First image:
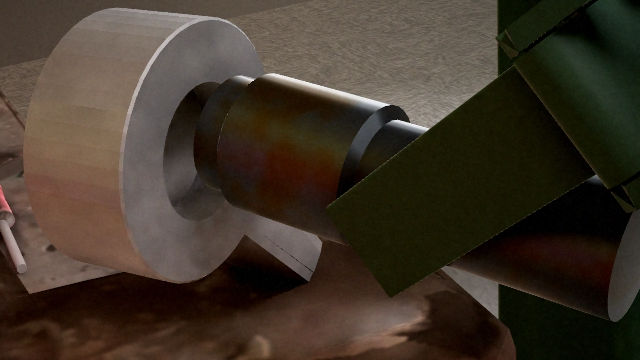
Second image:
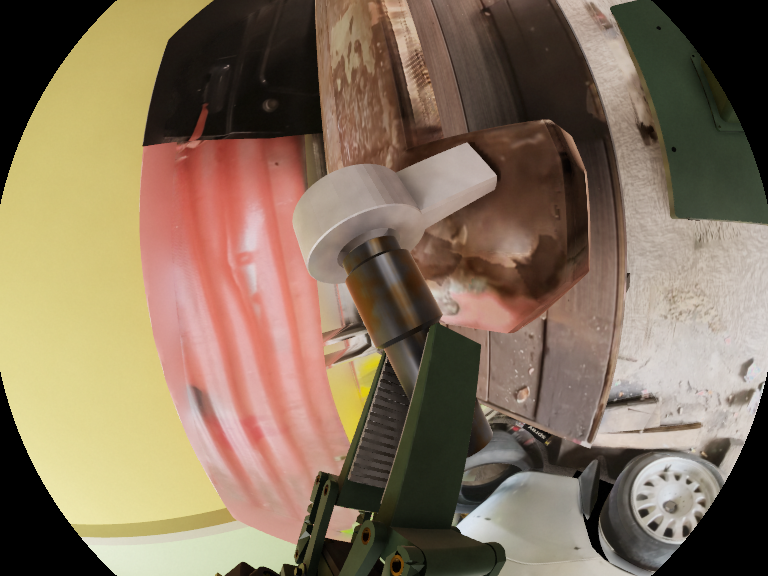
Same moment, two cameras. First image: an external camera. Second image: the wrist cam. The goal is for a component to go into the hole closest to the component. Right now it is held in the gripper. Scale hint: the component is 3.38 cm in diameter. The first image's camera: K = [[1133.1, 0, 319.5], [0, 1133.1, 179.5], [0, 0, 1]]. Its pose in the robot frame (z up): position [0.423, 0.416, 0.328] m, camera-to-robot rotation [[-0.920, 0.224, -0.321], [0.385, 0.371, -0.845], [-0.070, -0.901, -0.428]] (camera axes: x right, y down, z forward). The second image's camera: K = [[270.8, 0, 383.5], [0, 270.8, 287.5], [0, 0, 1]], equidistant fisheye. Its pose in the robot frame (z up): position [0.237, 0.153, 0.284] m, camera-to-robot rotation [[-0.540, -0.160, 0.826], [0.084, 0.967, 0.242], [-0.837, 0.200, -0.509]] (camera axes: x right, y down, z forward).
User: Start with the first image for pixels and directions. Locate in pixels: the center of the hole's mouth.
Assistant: x=204, y=151

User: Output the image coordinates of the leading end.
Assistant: x=224, y=130

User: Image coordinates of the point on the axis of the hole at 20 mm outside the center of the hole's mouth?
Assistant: x=274, y=163

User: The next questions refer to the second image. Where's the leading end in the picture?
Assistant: x=368, y=249

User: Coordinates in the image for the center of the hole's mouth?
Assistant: x=369, y=250

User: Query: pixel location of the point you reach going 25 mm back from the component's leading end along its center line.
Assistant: x=391, y=294

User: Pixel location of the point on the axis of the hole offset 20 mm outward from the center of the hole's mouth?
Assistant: x=385, y=283

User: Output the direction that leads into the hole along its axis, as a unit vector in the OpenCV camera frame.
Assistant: [-0.41, -0.85, 0.33]

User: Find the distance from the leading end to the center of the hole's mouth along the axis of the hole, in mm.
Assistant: 3

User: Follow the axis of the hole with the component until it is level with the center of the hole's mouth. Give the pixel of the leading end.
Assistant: x=366, y=244

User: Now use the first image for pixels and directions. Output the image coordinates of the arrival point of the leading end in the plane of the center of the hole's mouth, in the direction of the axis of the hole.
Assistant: x=214, y=129

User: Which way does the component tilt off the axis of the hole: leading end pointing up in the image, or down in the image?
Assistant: up

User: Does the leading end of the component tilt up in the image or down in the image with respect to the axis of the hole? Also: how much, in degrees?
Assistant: 7 deg up

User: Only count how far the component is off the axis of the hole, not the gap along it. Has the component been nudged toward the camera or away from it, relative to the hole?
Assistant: Away from it

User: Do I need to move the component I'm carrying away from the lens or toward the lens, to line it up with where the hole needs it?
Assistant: I need to move it toward the lens.

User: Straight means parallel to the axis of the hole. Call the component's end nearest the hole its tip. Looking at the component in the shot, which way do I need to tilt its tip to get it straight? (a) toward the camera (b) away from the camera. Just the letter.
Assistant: a

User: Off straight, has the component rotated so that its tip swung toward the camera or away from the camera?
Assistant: Away from the camera
